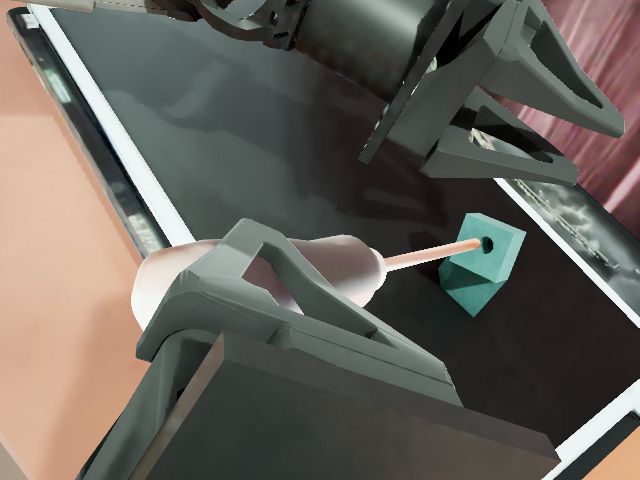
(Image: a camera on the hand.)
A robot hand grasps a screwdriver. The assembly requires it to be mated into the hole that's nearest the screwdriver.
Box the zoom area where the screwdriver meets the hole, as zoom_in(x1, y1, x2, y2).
zoom_in(430, 200, 530, 300)
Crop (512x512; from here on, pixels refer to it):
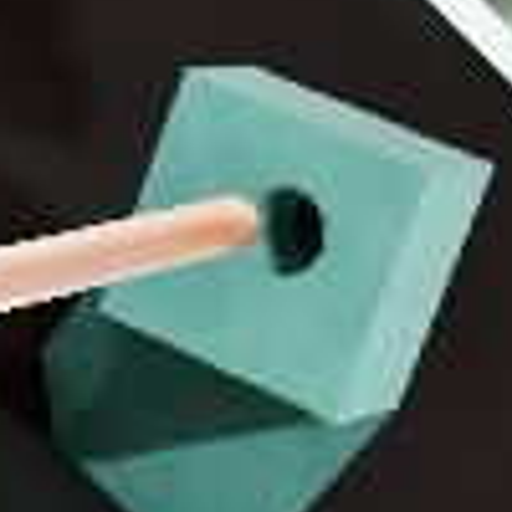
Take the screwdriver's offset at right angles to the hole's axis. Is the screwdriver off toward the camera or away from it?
away
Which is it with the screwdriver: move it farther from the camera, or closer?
Move it closer to the camera, 3.4 mm.
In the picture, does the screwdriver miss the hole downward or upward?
It misses upward in the picture.
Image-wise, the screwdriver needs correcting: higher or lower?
Lower
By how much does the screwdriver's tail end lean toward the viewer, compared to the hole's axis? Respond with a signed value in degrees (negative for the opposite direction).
1
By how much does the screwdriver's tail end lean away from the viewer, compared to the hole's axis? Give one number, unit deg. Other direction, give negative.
-1
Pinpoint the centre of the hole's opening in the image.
[283, 231]
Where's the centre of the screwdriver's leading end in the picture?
[232, 223]
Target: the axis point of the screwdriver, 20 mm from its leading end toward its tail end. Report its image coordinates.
[154, 236]
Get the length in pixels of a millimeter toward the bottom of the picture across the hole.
9.2
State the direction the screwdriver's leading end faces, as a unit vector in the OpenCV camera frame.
[0.61, -0.06, 0.79]
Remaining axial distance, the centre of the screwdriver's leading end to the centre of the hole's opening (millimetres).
4.9 mm
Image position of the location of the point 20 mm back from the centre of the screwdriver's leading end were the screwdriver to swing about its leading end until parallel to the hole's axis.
[151, 235]
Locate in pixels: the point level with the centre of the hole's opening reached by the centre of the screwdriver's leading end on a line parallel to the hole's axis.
[251, 220]
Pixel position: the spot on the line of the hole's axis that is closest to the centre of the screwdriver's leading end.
[265, 234]
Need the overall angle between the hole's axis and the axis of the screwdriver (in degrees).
1
